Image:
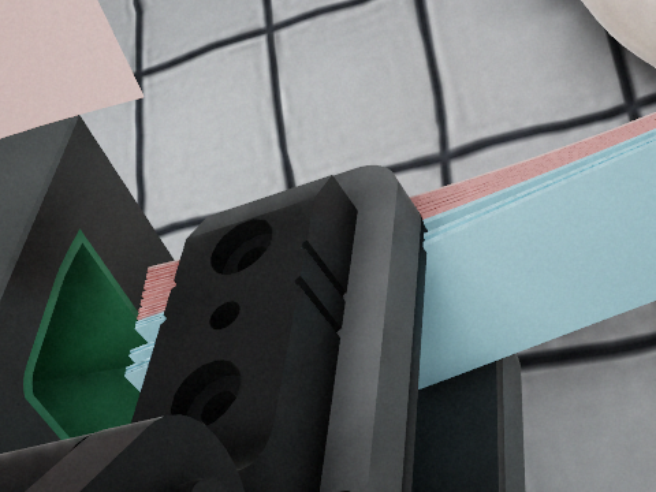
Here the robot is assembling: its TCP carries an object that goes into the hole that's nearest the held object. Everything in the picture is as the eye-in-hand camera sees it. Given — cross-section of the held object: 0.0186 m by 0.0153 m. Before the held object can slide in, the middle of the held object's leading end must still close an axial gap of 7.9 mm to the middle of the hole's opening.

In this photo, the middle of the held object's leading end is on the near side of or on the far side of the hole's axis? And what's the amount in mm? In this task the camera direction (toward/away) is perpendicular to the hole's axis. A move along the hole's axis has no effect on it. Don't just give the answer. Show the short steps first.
Leading end at [176, 365], hole at [106, 374]
Gap along the axis ≈ 7.9 mm
Pushed straight in, it lands at [118, 374]
Its miss has a component of 11.7 px to the far side
Scale that way ≈ 4.4 px/mm
Offset = 11.7 / 4.4 = 2.7 mm
So: 2.7 mm to the far side
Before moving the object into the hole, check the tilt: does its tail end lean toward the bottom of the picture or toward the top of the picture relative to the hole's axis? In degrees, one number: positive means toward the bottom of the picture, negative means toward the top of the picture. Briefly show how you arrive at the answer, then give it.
Leading end at [176, 365]
50 mm back along its center line: [601, 223]
If it were straight, that would be at [626, 295]
The difference has a component of 73.9 px toward the top of the picture
At about 10.42 px/mm, that's 73.9 / 10.42 = 7.1 mm
Its tail end leans asin(7.1 / 50) = 8° that way, so its leading end points toward the bottom of the picture
So: -8
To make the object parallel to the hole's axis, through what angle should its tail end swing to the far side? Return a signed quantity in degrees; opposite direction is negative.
3
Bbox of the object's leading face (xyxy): [120, 269, 223, 463]
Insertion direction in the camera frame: [-0.89, 0.21, 0.40]
